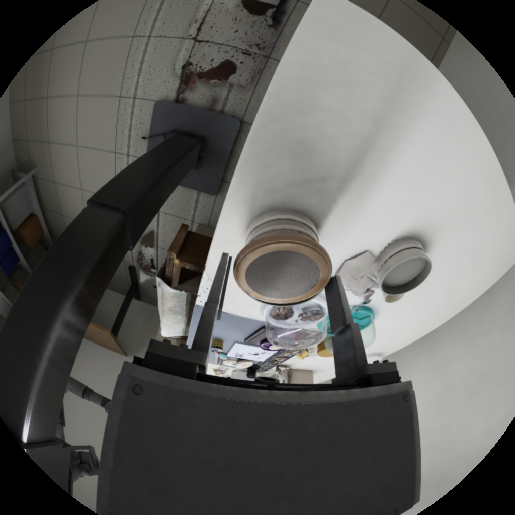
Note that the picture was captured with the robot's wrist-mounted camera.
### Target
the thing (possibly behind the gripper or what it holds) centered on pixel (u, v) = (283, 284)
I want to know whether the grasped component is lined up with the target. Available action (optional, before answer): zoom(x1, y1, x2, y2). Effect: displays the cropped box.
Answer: zoom(230, 160, 410, 340)
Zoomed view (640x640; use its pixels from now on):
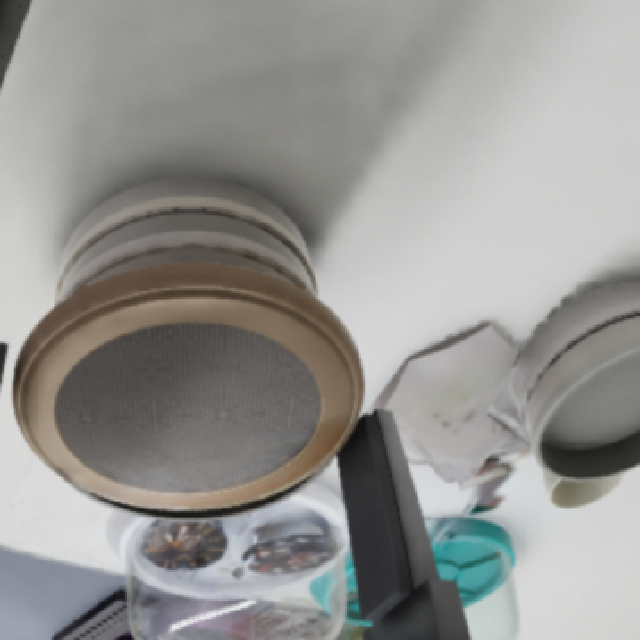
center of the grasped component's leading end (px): [188, 399]
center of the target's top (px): [192, 443]
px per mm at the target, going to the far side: 2.7

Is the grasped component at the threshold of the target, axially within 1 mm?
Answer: yes
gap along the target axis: 1 mm
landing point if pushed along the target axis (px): [188, 396]
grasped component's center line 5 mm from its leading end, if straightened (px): [188, 418]

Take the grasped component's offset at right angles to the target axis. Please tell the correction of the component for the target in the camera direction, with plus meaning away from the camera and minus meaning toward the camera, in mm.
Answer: +16 mm

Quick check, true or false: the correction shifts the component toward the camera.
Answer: False

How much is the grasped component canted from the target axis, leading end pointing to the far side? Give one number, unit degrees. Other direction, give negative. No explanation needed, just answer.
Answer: 0
